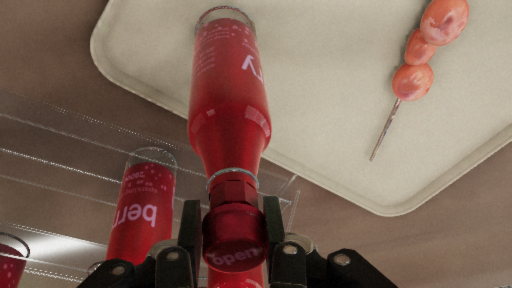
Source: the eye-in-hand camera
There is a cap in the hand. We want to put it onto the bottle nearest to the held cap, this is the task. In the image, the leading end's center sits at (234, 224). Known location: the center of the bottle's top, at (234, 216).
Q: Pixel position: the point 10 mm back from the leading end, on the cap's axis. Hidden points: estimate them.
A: (234, 242)
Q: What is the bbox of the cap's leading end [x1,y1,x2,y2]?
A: [202, 203, 266, 242]
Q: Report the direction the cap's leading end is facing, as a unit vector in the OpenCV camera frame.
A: [-0.06, -0.67, 0.74]
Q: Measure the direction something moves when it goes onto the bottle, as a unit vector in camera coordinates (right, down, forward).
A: [-0.08, -0.65, 0.75]
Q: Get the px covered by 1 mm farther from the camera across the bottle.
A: 1.4
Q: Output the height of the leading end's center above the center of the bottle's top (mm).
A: 5.8
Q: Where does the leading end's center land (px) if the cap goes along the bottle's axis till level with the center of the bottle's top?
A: (233, 214)
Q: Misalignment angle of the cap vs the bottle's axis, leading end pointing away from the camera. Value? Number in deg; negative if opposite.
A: -1
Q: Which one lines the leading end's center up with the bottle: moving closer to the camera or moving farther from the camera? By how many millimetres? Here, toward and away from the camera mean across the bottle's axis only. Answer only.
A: 1.8 mm farther
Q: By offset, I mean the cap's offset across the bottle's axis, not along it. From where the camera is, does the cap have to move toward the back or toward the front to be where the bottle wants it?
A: back
